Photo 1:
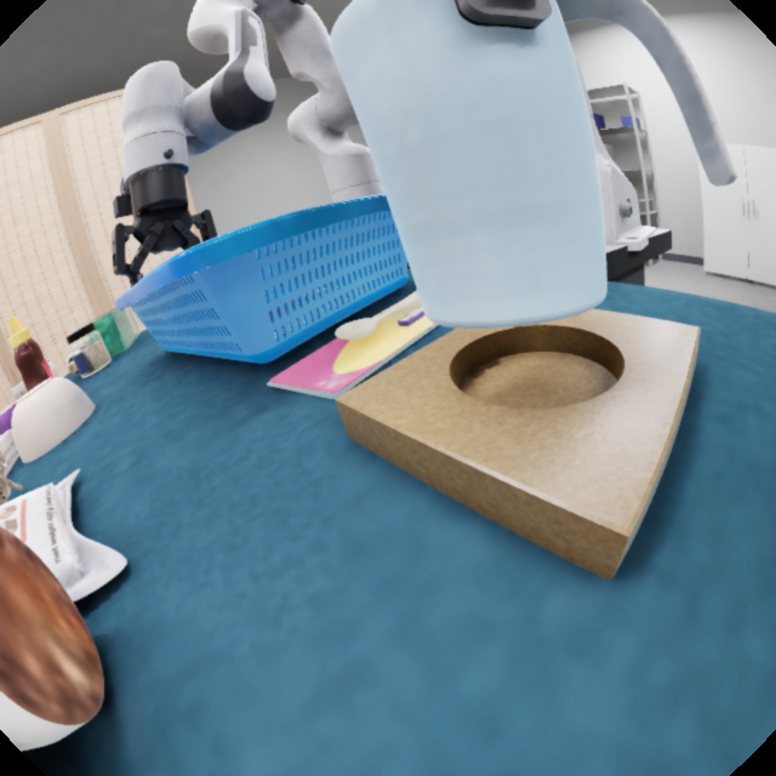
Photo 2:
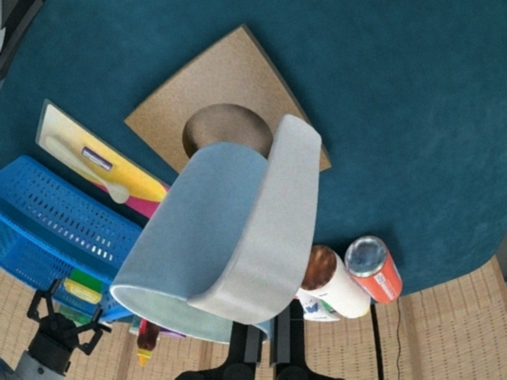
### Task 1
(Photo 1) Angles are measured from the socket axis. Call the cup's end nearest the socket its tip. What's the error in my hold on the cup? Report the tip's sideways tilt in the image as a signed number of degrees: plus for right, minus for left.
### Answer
2°
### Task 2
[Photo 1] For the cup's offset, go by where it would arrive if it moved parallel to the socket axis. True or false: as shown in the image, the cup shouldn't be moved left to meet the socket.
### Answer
True
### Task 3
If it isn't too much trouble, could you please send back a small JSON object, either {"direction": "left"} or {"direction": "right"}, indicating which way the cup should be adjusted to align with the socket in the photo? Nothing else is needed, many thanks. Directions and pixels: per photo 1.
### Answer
{"direction": "right"}
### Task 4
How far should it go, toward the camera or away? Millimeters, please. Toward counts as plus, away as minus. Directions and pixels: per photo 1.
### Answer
-9.7 mm
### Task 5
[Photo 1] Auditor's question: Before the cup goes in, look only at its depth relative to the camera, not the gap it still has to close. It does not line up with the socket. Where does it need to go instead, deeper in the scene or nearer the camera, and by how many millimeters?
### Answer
Deeper in the scene, 9.7 mm
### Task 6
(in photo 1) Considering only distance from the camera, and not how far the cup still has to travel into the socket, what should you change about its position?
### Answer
Move it farther from the camera
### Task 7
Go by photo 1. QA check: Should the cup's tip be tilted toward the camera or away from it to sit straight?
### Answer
The tip should be tilted 6° away from the camera.
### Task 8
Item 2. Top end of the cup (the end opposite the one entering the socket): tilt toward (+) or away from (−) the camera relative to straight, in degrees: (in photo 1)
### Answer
-6°
